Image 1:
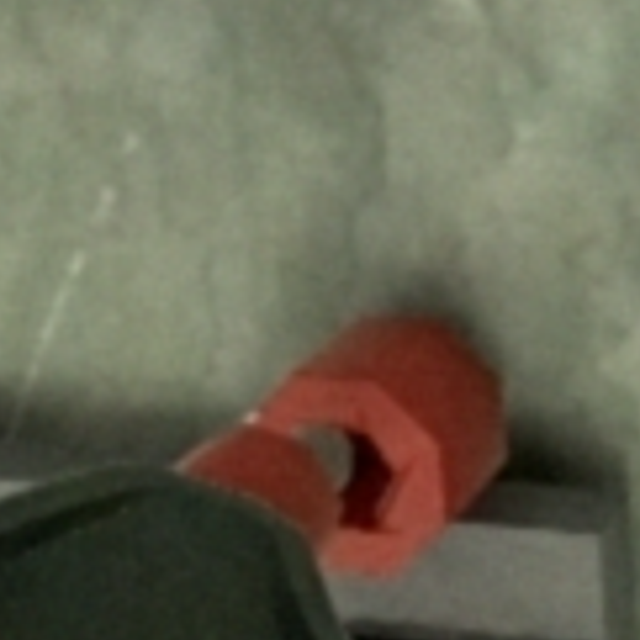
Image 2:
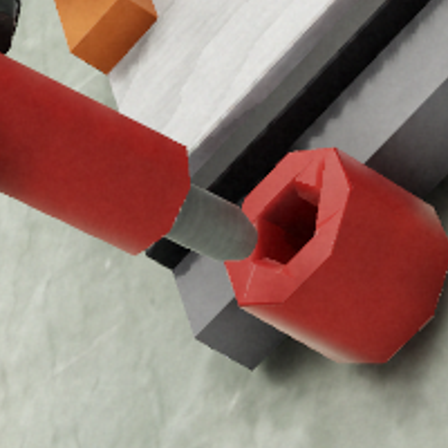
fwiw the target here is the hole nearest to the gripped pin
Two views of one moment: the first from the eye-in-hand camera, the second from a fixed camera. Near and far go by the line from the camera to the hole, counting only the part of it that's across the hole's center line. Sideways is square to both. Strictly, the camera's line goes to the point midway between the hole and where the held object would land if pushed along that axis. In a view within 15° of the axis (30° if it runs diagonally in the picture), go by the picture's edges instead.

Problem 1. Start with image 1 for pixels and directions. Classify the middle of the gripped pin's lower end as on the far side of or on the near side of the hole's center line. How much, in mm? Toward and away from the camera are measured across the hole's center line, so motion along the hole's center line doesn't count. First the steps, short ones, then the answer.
Image 1: leading end at [330, 448], hole at [342, 476]
Image 2: leading end at [247, 244], hole at [285, 225]
Let g be the gap along the axis, d the offset away from image 1's camera, and s the offset downward in image 1
s ≈ -2.4 mm
In image 1 it looks -0.9 mm out along the axis: 0.56 g + 0.83 d + 0.01 s = -0.9
In image 2 it looks 2.4 mm out along the axis: 0.84 g + 0.18 d + 0.52 s = 2.4
Solving: g = 5.3 mm, d = -4.7 mm
So: 4.7 mm to the near side
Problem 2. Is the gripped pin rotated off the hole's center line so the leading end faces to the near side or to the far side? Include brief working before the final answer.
If it were straight, the gripped pin would be seen about 34° from end-on
It's seen about 29° from end-on
Its tail end leans 34 - 29 = 5° to the near side, so its leading end points to the far side
So: far side
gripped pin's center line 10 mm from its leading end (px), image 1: [281, 489]
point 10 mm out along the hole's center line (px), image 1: [292, 525]
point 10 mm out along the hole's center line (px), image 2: [214, 183]
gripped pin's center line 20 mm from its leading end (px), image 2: [97, 170]
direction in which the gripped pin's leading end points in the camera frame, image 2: [0.79, 0.41, 0.45]
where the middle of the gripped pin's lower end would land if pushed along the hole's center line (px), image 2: [285, 266]
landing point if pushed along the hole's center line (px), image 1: [356, 423]
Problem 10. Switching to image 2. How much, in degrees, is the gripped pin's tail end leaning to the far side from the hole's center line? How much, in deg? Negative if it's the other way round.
-3
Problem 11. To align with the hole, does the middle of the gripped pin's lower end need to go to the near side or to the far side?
far side
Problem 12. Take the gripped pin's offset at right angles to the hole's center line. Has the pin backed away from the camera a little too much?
No
